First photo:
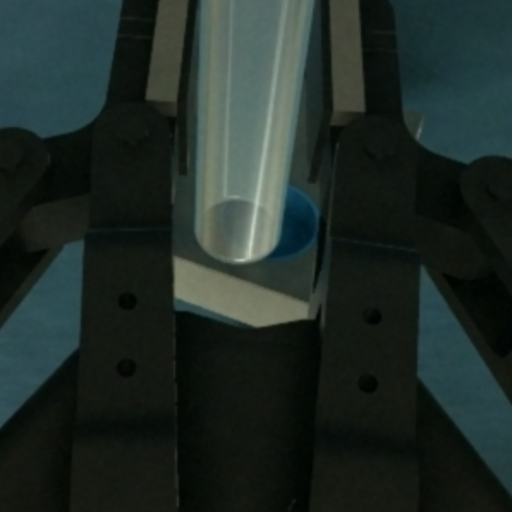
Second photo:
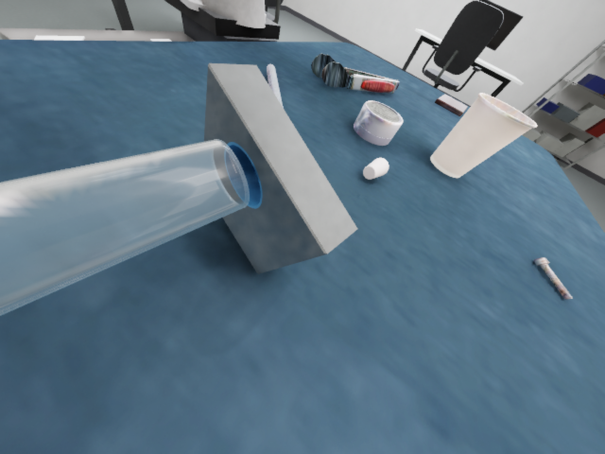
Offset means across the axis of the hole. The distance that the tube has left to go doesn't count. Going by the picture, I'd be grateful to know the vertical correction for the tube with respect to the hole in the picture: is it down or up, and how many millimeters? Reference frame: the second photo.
Down, 1.9 mm

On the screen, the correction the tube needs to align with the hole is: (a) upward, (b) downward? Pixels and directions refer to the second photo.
(b) downward

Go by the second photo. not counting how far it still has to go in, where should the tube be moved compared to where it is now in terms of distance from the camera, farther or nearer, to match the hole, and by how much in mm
farther, 14.7 mm

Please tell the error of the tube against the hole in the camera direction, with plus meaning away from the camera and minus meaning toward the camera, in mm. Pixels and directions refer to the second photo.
-14.7 mm

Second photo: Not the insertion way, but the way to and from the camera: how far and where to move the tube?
14.7 mm farther from the camera
